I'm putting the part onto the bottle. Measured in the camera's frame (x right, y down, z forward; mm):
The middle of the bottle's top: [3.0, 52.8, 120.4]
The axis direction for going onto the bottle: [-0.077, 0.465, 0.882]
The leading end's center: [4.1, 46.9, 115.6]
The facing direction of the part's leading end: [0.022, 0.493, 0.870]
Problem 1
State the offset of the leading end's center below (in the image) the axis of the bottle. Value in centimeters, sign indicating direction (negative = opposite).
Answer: -0.30
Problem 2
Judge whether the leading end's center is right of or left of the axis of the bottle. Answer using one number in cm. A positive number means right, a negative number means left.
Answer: 0.06
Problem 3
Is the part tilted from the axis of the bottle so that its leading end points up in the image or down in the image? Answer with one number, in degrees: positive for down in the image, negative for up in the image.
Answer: 2
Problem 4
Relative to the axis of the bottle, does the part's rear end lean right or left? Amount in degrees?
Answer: left, 6°
